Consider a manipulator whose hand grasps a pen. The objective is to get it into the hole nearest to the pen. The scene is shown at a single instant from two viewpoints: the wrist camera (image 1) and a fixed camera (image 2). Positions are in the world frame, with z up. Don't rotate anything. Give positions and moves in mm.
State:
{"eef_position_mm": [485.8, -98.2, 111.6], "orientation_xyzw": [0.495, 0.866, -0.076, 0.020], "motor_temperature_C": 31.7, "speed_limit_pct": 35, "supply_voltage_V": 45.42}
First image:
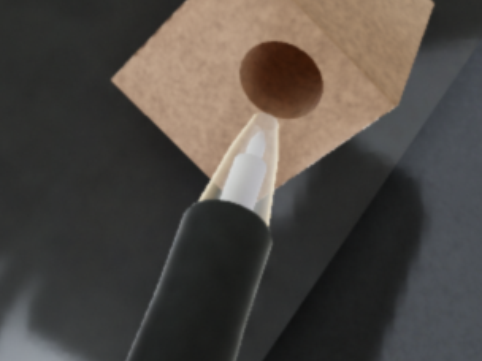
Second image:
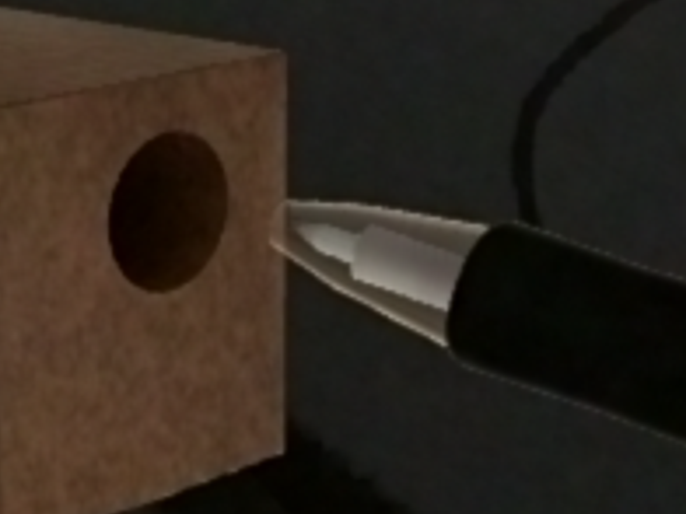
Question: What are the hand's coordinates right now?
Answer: [485.8, -98.2, 111.6]
